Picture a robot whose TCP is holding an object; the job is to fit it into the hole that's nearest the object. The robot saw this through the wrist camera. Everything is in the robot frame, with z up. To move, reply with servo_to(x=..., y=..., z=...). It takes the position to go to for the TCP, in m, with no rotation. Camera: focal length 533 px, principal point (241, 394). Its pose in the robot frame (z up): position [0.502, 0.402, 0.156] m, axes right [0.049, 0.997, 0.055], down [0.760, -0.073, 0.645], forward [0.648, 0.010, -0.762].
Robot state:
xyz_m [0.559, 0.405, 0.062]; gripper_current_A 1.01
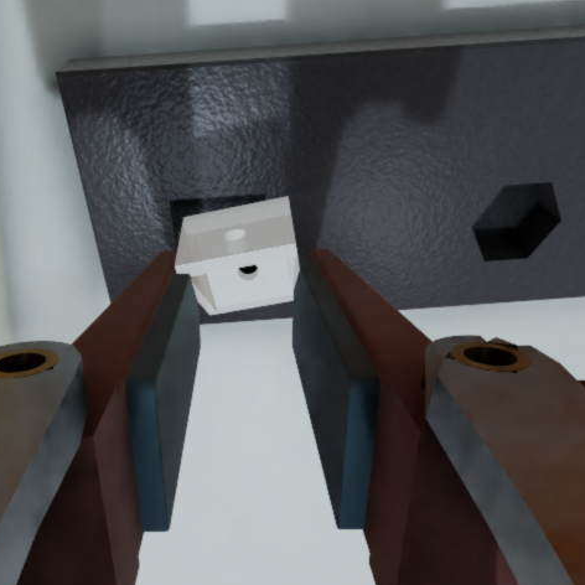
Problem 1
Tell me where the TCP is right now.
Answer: [0.559, 0.405, 0.062]

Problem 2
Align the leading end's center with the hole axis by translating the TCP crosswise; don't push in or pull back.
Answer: servo_to(x=0.563, y=0.400, z=0.062)

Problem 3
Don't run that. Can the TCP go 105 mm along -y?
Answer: servo_to(x=0.559, y=0.300, z=0.062)

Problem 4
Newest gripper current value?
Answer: 1.01 A
